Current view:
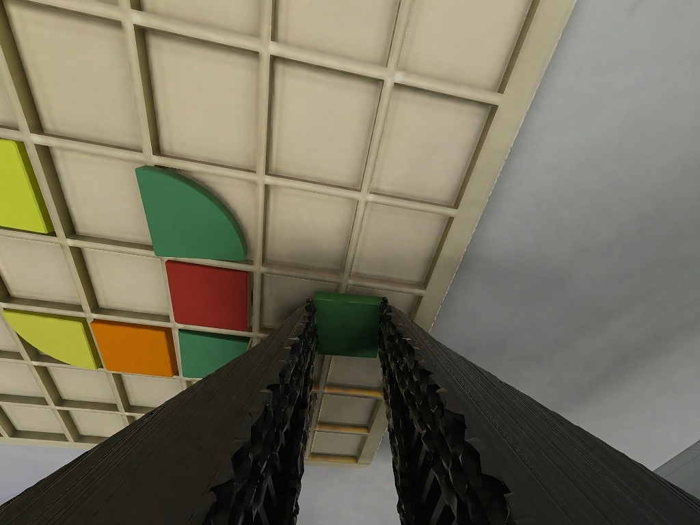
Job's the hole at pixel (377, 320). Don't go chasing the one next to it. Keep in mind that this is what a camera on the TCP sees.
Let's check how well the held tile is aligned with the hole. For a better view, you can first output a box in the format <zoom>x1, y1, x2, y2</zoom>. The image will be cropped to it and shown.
<zoom>230, 260, 450, 480</zoom>
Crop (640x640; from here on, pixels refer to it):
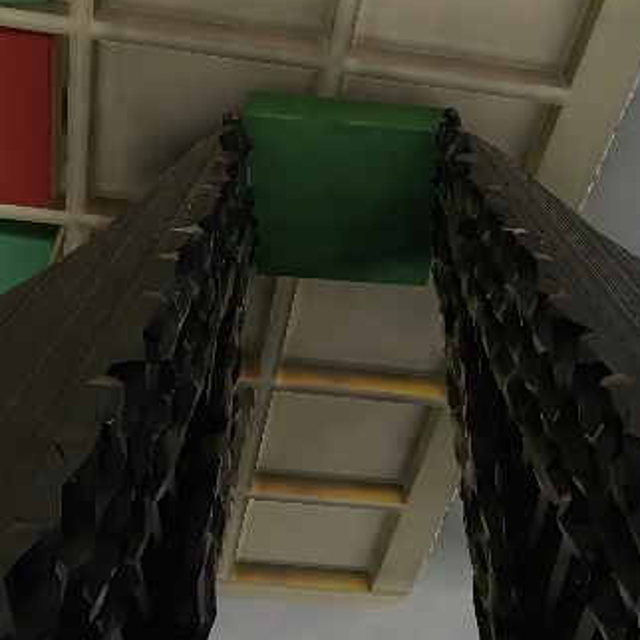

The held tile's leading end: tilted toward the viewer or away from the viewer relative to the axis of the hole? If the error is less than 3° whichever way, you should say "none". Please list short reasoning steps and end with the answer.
If it were straight, the held tile would be seen about 41° from end-on
It's seen about 41° from end-on
Its back end leans 41 - 41 = 0°
Final answer: none

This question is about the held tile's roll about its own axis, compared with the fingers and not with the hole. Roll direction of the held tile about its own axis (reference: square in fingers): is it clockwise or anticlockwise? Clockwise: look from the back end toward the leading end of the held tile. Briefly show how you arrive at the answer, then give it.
Across its leading end, its midline runs from (241,172) to (440,189)
Square in the fingers, that would run from (241,180) to (442,181)
So it's rolled about 6° clockwise
Final answer: clockwise

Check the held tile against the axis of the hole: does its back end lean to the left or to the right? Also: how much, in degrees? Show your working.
Leading end at (342,181)
10 mm back along its center line: (343,238)
If it were straight, that would be at (342,238)
The difference has a component of 0.4 px to the right
At about 8.53 px/mm, that's 0.4 / 8.53 = 0.0 mm
Its back end leans asin(0.0 / 10) = 0° that way
Final answer: 0°

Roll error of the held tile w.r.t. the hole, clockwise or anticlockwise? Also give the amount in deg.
anticlockwise, 4°

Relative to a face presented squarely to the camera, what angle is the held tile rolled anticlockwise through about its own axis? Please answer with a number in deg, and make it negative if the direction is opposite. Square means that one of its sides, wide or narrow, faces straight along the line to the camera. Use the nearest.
-8

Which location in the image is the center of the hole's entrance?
(428,176)

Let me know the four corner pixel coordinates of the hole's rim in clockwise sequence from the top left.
(343,71), (564,105), (501,265), (306,240)

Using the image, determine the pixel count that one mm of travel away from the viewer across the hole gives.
6.0

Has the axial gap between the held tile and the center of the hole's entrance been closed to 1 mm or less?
yes

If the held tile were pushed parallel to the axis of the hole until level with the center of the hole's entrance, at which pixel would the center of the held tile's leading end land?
(342,178)
